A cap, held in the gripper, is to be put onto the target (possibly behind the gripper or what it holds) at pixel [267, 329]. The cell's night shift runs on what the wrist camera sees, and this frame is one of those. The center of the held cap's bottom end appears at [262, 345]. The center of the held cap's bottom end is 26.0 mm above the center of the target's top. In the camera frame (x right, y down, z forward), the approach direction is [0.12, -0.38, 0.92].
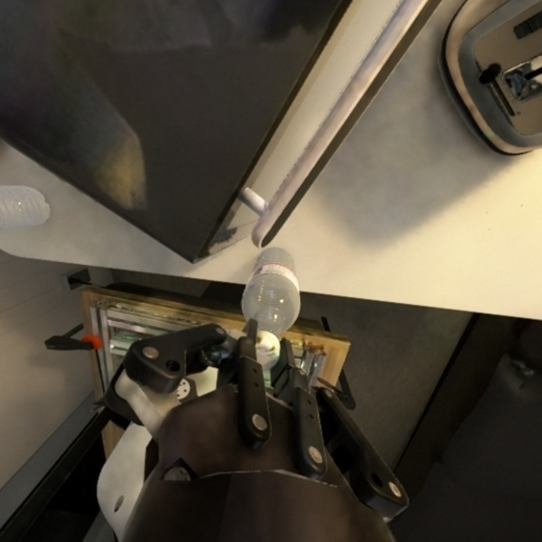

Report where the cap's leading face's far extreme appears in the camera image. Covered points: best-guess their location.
[260, 359]
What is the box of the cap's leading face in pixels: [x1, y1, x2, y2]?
[245, 330, 279, 359]
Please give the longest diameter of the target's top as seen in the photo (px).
27 px
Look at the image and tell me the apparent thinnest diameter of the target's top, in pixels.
23 px
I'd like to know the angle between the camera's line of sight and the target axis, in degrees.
34 deg
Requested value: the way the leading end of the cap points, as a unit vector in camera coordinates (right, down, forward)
[0.13, -0.36, 0.92]
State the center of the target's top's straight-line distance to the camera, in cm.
21.0 cm
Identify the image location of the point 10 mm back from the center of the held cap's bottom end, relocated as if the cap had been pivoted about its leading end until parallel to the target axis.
[261, 354]
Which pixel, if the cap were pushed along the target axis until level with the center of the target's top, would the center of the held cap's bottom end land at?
[264, 327]
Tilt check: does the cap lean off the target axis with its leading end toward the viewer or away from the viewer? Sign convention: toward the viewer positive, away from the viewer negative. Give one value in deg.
-1
